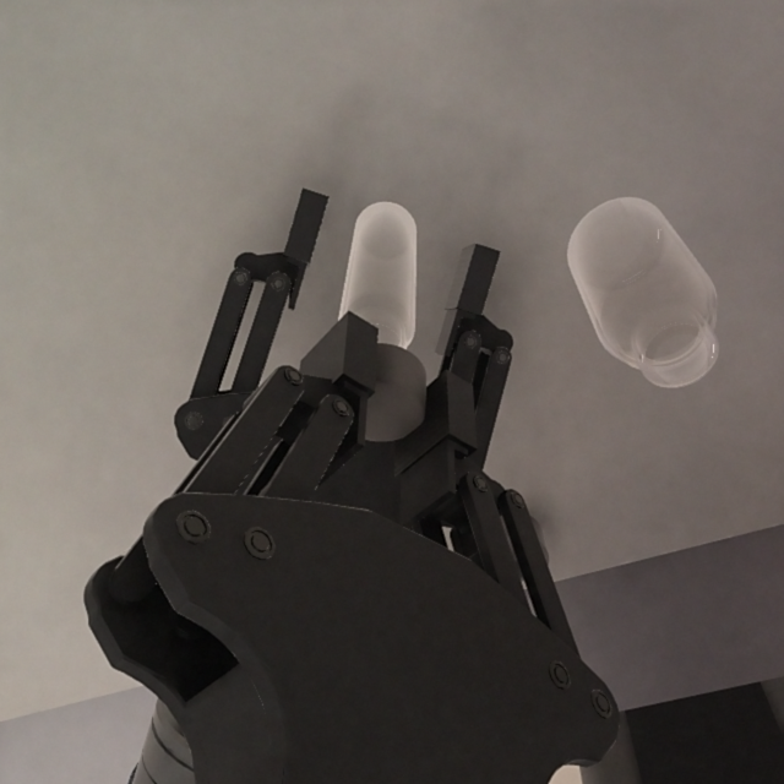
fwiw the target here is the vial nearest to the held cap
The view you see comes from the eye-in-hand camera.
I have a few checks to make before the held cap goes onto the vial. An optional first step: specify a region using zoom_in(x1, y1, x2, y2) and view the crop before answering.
zoom_in(300, 270, 480, 450)
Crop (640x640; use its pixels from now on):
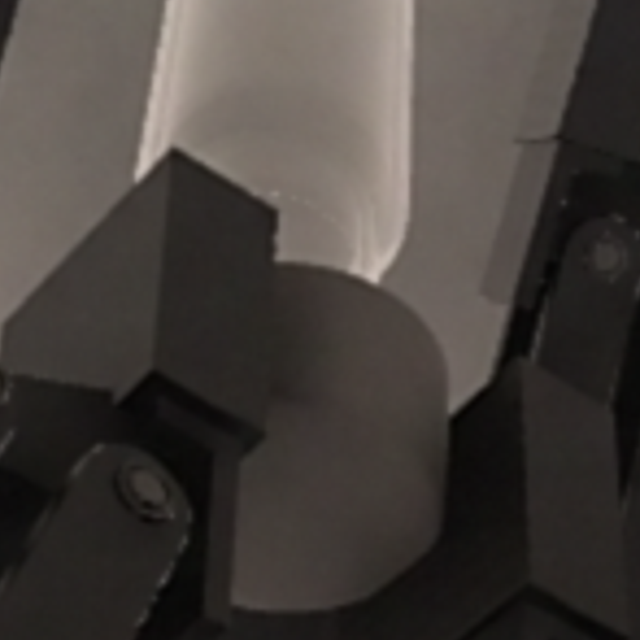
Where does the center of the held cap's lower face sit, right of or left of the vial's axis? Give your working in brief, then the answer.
Leading end at (289, 369), vial at (261, 292)
Gap along the axis ≈ 18.1 mm
Pushed straight on, it lands at (299, 232)
Its miss has a component of 32.3 px right
Scale that way ≈ 14.43 px/mm
Offset = 32.3 / 14.43 = 2.2 mm
So: right
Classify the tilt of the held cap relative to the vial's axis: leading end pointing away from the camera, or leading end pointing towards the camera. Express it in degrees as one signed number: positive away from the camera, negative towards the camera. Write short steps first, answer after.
Leading end at (289, 369)
10 mm back along its center line: (278, 486)
If it were straight, that would be at (282, 455)
The difference has a component of 34.1 px away from the camera
At about 13.67 px/mm, that's 34.1 / 13.67 = 2.5 mm
Its back end leans asin(2.5 / 10) = 14° that way, so its leading end points towards the camera
So: -14
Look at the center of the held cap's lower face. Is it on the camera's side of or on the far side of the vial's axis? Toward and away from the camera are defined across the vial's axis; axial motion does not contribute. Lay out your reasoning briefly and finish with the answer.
Leading end at (289, 369), vial at (261, 292)
Gap along the axis ≈ 18.1 mm
Pushed straight on, it lands at (299, 232)
Its miss has a component of 63.1 px towards the camera
Scale that way ≈ 12.59 px/mm
Offset = 63.1 / 12.59 = 5.0 mm
So: camera's side
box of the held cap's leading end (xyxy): [129, 254, 449, 475]
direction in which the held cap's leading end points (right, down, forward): [0.06, -0.73, 0.68]
